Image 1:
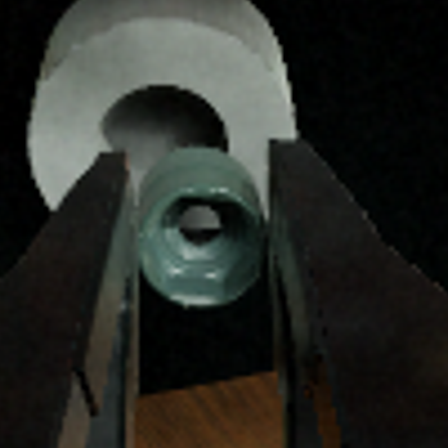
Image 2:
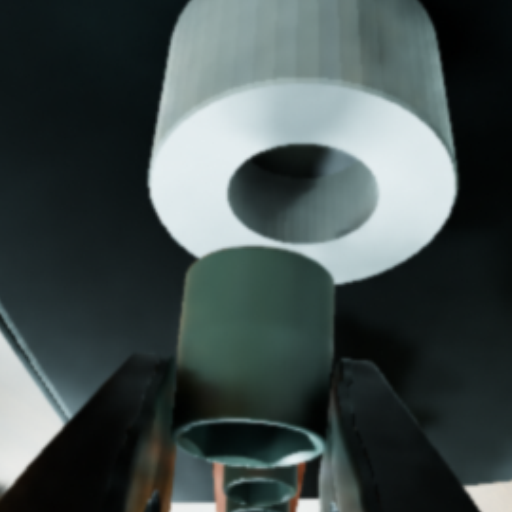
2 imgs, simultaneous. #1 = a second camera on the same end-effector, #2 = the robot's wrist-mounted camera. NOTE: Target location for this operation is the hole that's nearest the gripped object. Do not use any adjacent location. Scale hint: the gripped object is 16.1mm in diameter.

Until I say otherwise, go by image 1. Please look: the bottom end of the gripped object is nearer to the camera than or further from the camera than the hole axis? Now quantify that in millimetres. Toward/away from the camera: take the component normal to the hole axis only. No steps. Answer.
2.3 mm further

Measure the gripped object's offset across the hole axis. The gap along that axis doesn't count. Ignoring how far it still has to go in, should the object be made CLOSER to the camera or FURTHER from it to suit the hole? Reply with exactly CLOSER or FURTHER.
CLOSER

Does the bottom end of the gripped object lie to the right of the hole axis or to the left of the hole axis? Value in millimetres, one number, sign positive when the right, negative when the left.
4.7

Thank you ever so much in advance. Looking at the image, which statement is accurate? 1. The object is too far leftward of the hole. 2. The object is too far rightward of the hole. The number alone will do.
2

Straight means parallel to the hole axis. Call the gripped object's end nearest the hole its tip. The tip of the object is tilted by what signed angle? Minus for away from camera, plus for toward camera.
-9°

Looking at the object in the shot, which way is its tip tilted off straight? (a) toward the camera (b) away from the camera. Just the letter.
b

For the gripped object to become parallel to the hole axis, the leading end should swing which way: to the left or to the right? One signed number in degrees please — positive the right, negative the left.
1
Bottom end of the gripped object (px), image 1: (197, 205)
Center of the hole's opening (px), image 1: (162, 146)
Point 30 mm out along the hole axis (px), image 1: (160, 242)
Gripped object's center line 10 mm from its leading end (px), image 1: (199, 226)
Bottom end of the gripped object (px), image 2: (260, 279)
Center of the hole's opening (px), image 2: (303, 196)
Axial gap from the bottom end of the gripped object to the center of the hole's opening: 14.4 mm
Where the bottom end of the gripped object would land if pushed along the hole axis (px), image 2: (265, 182)
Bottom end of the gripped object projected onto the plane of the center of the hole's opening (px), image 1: (195, 161)
